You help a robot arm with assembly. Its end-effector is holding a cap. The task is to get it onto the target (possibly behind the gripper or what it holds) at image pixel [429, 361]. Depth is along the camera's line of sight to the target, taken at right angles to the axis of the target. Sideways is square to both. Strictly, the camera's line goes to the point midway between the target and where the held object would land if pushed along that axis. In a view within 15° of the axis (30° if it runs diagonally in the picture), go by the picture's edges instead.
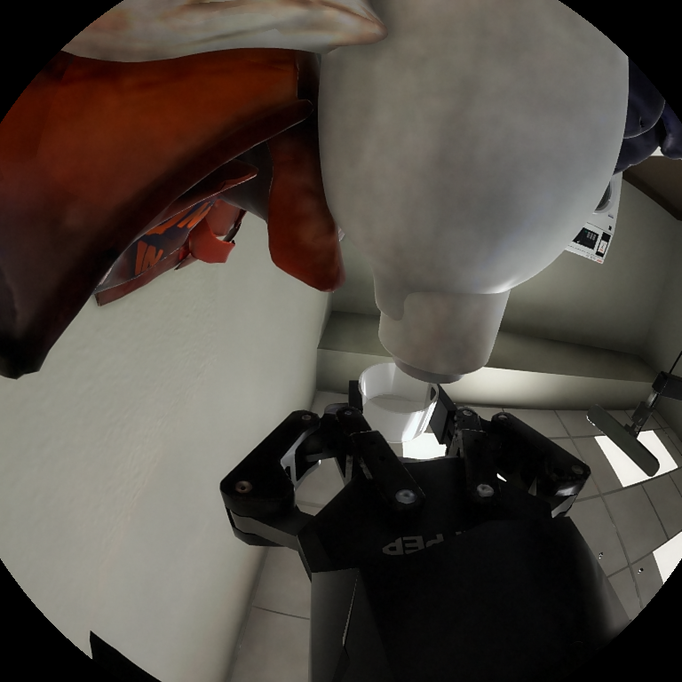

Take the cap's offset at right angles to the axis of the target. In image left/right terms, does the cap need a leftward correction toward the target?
No
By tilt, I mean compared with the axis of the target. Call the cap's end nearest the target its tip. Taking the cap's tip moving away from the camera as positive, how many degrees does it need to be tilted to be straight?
3°
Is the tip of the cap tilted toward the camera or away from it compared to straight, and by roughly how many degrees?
Toward the camera, 3°
